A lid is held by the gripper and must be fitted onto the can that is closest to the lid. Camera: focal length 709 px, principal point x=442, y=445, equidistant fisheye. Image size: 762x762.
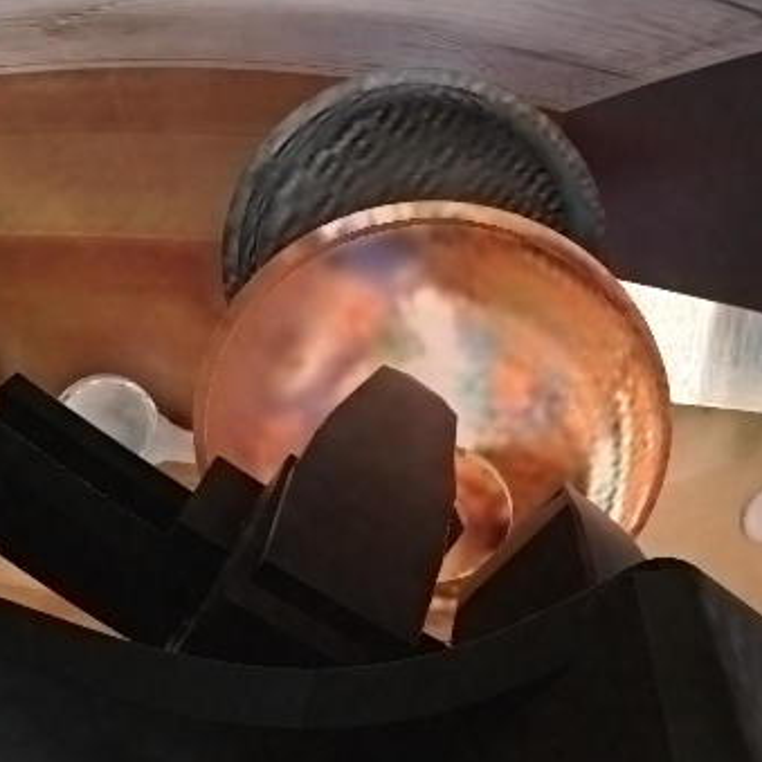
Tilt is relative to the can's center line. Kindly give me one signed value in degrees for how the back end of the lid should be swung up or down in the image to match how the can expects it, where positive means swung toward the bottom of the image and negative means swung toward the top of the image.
-3°

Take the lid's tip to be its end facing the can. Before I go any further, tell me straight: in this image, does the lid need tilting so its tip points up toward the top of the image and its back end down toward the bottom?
No

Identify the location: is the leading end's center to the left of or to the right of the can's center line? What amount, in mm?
Right, 1.6 mm

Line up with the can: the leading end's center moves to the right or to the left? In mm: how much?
Left, 1.6 mm

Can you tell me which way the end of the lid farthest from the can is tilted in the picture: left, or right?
Left

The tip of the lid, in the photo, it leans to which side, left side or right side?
right

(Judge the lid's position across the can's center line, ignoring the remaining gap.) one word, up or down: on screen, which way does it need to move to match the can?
up

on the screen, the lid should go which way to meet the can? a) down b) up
b
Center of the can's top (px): x=419, y=264
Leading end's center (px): x=433, y=450
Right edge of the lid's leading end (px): x=669, y=449
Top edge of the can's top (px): x=419, y=64
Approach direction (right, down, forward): [-0.11, -0.35, 0.93]
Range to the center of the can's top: 12.0 cm
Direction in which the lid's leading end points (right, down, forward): [-0.03, -0.40, 0.91]
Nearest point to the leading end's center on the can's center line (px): x=422, y=268
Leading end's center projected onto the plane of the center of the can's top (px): x=430, y=438
